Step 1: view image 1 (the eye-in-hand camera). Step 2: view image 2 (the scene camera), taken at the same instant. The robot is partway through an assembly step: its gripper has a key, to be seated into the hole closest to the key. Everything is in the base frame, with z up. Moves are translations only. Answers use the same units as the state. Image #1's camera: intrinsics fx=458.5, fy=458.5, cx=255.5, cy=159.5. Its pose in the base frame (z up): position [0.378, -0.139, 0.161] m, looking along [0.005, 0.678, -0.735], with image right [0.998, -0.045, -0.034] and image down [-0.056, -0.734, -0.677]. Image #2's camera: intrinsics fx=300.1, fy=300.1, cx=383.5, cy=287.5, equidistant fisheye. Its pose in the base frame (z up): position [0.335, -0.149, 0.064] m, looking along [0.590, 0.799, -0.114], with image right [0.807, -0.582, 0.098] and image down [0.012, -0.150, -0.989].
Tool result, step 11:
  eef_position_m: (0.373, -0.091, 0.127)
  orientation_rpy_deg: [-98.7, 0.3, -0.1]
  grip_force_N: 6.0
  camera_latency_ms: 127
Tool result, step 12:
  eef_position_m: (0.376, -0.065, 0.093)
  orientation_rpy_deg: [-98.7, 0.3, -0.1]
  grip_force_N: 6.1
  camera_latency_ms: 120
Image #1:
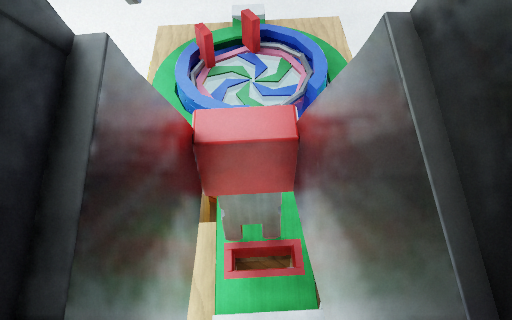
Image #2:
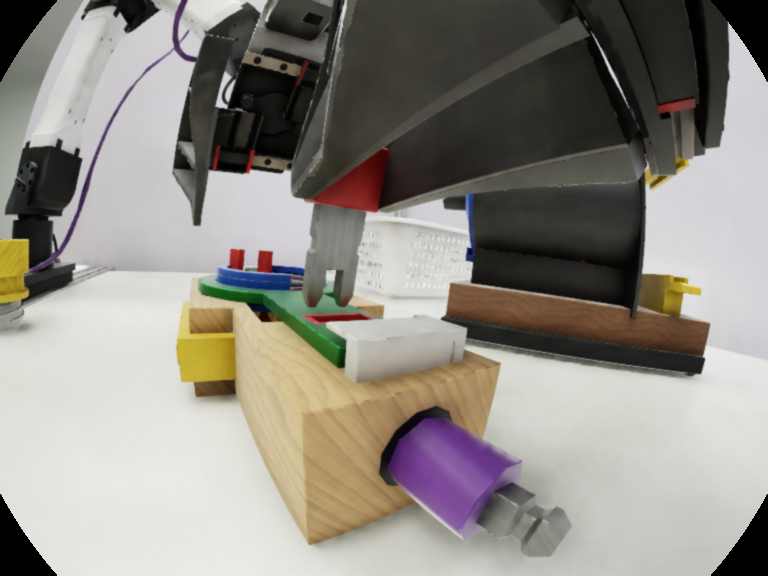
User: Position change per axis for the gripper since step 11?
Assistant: (0.003, 0.026, -0.034)

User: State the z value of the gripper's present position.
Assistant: 0.093

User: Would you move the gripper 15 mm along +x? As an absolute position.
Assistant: (0.391, -0.065, 0.093)
